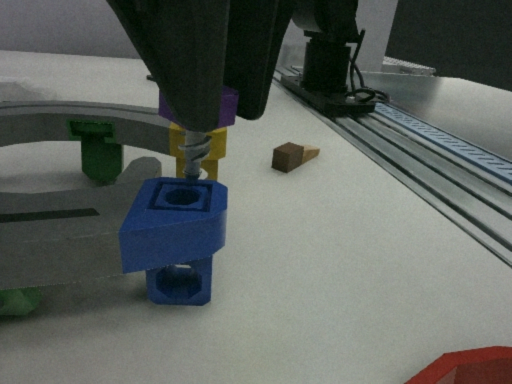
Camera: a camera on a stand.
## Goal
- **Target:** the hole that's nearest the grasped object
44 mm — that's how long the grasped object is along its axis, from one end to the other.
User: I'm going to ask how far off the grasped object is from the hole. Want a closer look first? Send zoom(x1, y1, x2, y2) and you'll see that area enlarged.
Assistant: zoom(120, 100, 250, 230)
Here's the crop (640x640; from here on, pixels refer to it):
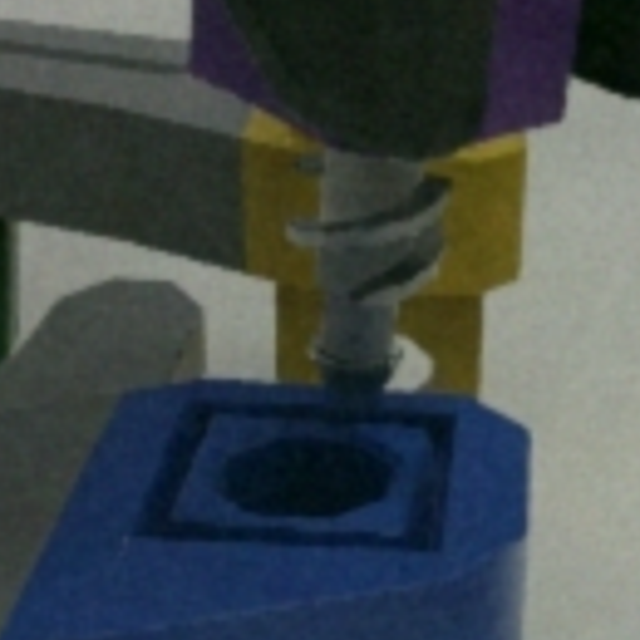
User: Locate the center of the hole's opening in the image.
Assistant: (304, 468)
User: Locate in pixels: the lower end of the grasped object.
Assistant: (353, 381)
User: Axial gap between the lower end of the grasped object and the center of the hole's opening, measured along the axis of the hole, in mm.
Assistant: 1.7 mm
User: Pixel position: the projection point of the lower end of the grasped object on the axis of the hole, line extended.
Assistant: (304, 447)
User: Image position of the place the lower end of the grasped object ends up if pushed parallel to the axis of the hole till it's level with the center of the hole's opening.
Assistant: (353, 401)
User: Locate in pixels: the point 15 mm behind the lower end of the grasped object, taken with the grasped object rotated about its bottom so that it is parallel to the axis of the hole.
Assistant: (354, 194)
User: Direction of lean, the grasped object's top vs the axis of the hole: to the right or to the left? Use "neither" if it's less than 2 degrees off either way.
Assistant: right
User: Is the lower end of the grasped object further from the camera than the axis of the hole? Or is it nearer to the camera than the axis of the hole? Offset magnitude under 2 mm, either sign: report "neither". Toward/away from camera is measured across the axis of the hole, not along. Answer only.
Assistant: further
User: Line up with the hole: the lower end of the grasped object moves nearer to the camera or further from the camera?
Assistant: nearer
